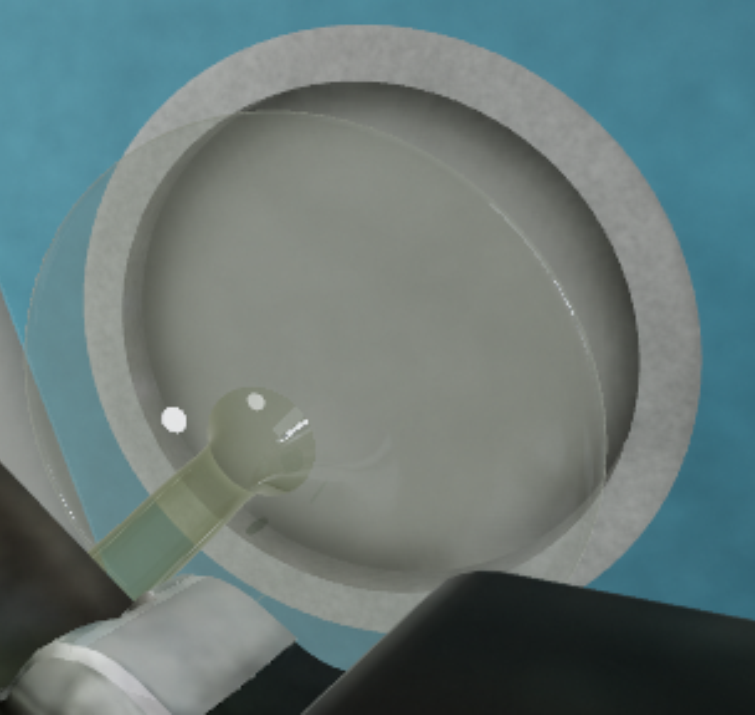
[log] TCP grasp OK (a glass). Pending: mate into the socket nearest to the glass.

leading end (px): [285, 418]
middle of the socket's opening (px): [353, 353]
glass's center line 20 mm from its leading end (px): [223, 476]
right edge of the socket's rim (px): [637, 399]
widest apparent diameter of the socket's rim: 539 px
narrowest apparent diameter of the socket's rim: 486 px
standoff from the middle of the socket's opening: 32 mm
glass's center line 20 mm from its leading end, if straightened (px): [223, 477]
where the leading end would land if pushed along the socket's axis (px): [360, 347]

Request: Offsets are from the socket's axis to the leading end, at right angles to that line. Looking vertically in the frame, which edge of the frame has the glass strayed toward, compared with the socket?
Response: The top edge

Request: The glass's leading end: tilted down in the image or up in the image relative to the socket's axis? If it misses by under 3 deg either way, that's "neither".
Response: neither
